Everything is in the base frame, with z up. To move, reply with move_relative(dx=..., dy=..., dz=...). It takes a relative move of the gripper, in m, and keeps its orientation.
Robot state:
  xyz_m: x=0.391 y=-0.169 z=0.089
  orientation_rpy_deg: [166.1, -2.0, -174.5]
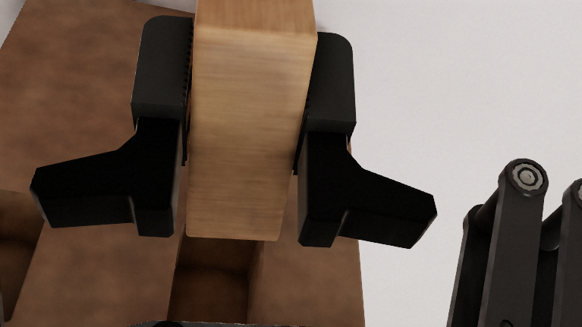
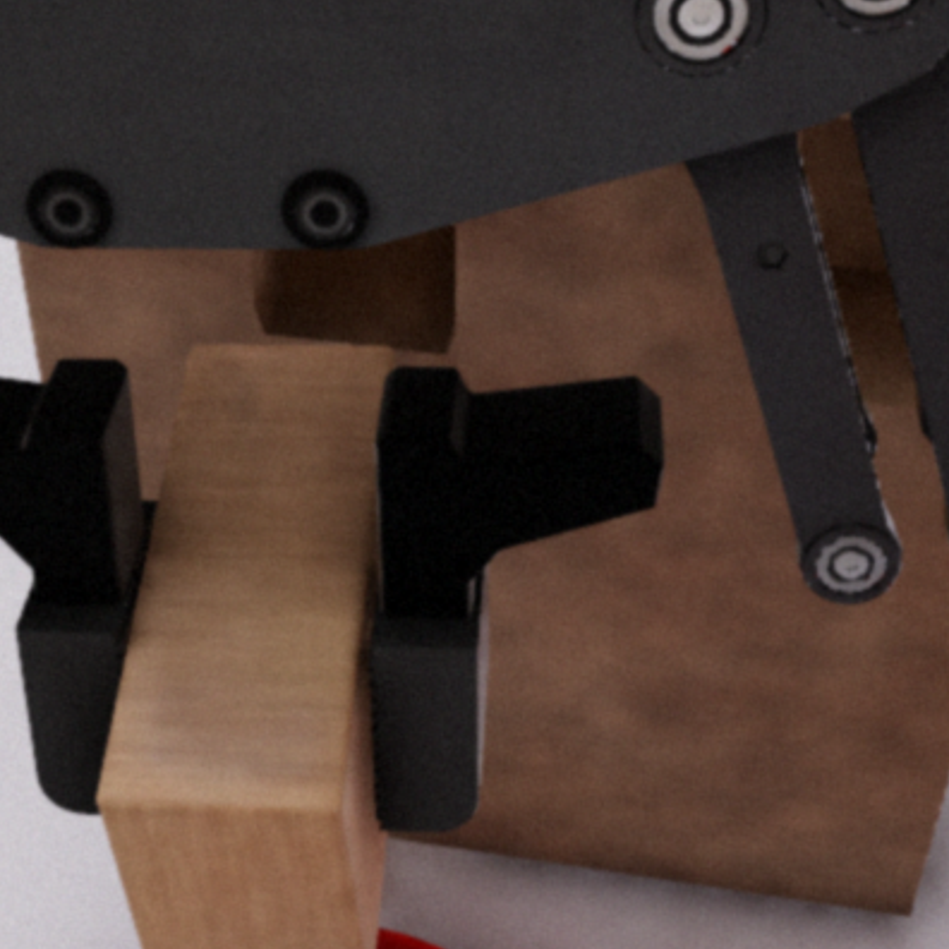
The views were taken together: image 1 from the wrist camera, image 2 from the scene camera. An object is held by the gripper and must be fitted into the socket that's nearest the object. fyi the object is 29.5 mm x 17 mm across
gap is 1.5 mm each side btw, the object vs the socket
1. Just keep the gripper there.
move_relative(dx=0.000, dy=0.000, dz=0.000)
